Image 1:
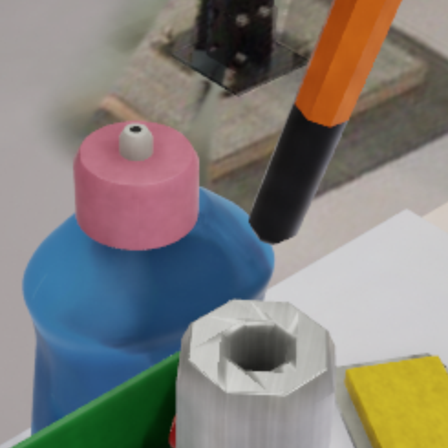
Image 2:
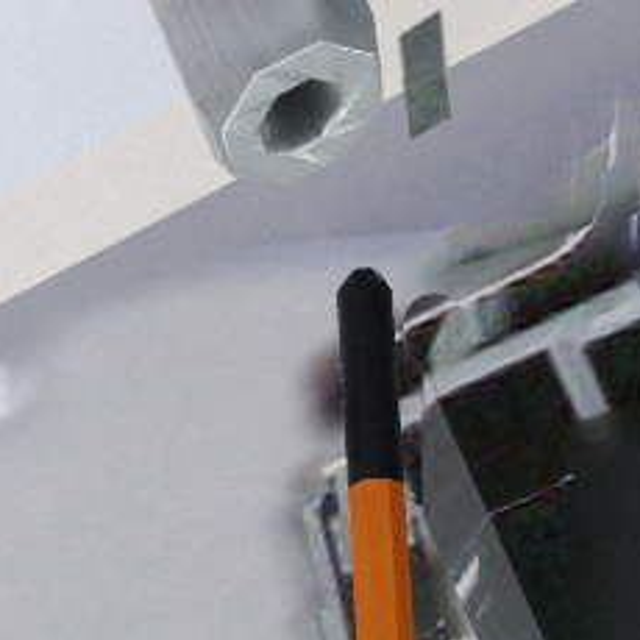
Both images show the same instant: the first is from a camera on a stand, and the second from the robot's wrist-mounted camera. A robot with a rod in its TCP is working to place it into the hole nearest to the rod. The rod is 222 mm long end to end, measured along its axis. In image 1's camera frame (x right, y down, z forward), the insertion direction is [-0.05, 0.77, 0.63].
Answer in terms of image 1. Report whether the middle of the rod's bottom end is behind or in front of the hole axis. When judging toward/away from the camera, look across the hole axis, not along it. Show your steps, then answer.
Image 1: leading end at [269, 233], hole at [258, 344]
Image 2: leading end at [362, 276], hole at [303, 118]
Let g be the gap along the axis, d the offset away from image 1's camera, and s the offset to the right in image 1
s ≈ 0.6 mm
In image 1 it looks 15.8 mm out along the axis: 0.74 g + 0.67 d = 15.8
In image 2 it looks -0.9 mm across the axis (right is positive): 0.61 d - 0.79 s = -0.9
Solving: g = 22.0 mm, d = -0.7 mm
Answer: in front
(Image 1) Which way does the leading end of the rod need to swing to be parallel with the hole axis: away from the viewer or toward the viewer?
toward
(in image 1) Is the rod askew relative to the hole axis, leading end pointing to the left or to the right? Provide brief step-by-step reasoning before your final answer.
Leading end at [269, 233]
30 mm back along its center line: [328, 91]
If it were straight, that would be at [280, 46]
The difference has a component of 50.1 px to the right
At about 7.97 px/mm, that's 50.1 / 7.97 = 6.3 mm
Its back end leans asin(6.3 / 30) = 12° that way, so its leading end points to the left
Answer: left
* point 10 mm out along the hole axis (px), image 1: [261, 294]
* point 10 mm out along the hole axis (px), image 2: [333, 188]
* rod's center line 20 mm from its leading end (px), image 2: [372, 431]
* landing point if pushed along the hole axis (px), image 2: [296, 121]
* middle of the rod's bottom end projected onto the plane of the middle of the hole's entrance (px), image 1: [262, 348]
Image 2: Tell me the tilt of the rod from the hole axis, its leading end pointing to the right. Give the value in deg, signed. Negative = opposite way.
19
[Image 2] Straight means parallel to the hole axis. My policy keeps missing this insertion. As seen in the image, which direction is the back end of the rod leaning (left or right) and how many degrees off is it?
Left, 19 degrees
